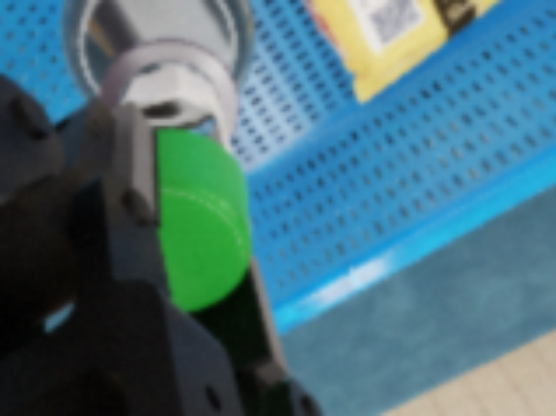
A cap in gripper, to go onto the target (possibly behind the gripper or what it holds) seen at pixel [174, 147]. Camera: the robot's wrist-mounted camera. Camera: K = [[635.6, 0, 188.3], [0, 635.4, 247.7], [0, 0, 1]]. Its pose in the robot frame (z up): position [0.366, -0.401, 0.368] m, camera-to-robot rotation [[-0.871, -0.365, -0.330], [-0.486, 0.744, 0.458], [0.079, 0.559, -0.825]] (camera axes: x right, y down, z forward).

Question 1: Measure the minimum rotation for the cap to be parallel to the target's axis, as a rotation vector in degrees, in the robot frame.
[7, -3, 0]
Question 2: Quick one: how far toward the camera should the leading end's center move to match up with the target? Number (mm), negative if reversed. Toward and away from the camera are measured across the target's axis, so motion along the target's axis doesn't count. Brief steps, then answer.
Leading end at (171, 196), target at (174, 147)
Gap along the axis ≈ 12.0 mm
Pushed straight on, it lands at (168, 169)
Its miss has a component of 21.6 px away from the camera
Scale that way ≈ 4.2 px/mm
Offset = 21.6 / 4.2 = 5.1 mm
=> 5.1
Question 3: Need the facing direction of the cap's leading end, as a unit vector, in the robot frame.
[-0.06, -0.12, -0.99]
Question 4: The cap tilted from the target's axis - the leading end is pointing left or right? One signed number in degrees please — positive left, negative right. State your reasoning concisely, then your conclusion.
Leading end at (171, 196)
10 mm back along its center line: (169, 226)
If it were straight, that would be at (174, 222)
The difference has a component of 6.2 px left
At about 5.27 px/mm, that's 6.2 / 5.27 = 1.2 mm
Its back end leans asin(1.2 / 10) = 7° that way, so its leading end points right
=> -7
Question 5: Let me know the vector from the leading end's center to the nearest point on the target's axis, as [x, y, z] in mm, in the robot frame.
[1.5, -5.2, 0.0]
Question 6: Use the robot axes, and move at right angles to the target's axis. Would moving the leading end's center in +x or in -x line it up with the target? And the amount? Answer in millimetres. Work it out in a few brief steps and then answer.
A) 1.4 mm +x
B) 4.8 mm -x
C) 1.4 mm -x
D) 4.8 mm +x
Move right ≈ 1.8 mm, along [-0.82, -0.57, 0.00]
Move away from the camera ≈ -5.1 mm, along [-0.57, 0.82, 0.00]
x: 1.8 × -0.82 + -5.1 × -0.57 = 1.4 mm
=> A
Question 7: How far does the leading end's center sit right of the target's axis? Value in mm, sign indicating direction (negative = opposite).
-1.8
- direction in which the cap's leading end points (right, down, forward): [0.03, -0.62, 0.78]
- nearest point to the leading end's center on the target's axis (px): (177, 173)
